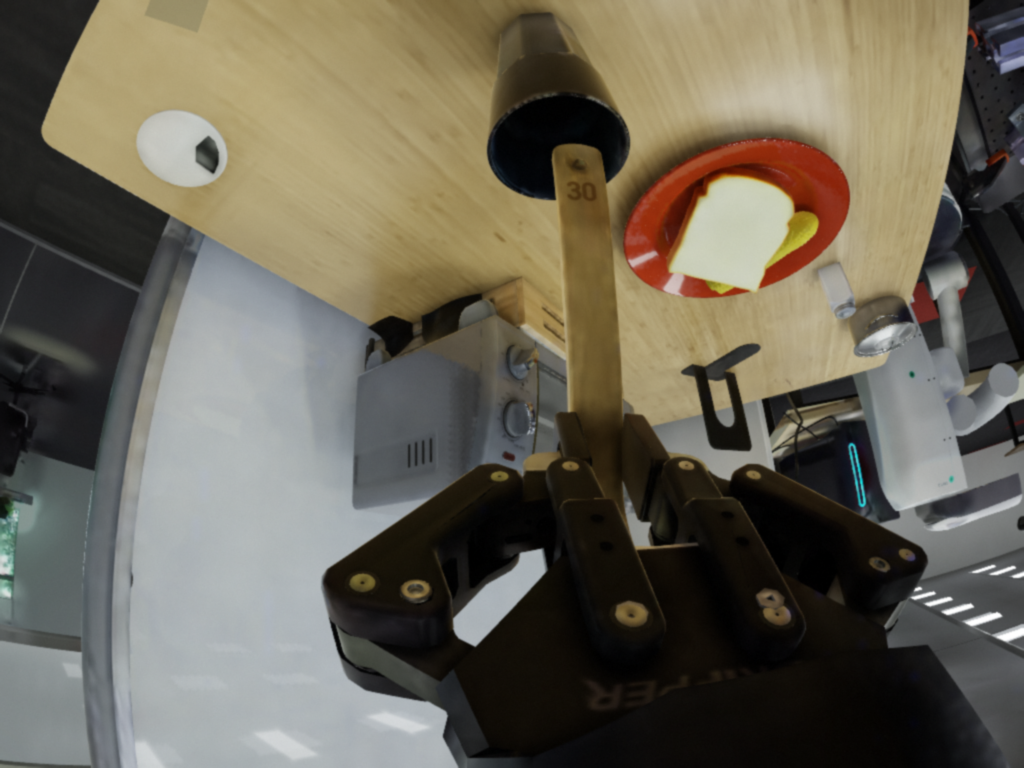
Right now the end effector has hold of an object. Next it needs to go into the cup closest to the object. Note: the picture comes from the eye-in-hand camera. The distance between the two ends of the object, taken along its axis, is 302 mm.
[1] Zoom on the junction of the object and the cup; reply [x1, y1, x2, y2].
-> [400, 0, 740, 340]
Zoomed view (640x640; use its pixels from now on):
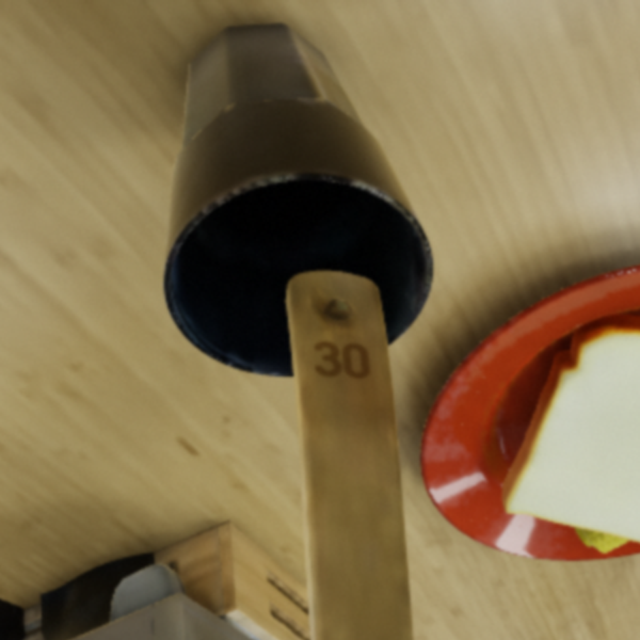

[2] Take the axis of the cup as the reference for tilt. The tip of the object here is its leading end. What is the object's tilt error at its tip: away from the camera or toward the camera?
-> The tip is off by 3° toward the camera.

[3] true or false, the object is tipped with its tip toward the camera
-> true

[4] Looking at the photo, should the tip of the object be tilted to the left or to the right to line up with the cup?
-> To the left.

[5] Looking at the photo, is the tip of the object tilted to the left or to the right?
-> To the right.

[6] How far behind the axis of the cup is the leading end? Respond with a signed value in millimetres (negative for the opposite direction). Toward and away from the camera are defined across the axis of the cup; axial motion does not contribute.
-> -9.6

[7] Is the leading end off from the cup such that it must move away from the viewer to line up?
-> yes

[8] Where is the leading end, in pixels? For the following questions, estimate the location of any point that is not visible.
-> (329, 279)

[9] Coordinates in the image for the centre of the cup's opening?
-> (300, 285)

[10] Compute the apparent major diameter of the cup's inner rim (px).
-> 258

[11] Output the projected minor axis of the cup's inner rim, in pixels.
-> 191

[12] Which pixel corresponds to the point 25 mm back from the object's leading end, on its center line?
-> (336, 346)

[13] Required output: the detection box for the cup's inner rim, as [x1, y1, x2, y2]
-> [170, 180, 427, 373]

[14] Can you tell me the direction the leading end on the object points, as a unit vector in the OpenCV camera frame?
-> [0.01, -0.94, 0.33]

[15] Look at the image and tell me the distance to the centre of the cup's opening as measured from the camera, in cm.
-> 27.2 cm

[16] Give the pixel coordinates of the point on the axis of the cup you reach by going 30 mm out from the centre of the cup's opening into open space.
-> (313, 356)

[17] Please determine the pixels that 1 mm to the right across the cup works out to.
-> 3.5

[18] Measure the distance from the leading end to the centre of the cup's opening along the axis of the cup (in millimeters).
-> 11.1

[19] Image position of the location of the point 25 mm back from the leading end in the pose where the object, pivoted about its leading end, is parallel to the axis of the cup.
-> (343, 341)

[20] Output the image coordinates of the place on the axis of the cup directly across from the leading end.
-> (305, 310)

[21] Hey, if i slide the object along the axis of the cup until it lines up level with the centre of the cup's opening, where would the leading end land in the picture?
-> (324, 255)

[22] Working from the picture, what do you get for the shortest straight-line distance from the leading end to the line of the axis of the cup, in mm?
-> 12.6

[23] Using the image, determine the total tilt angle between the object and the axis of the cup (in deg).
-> 5
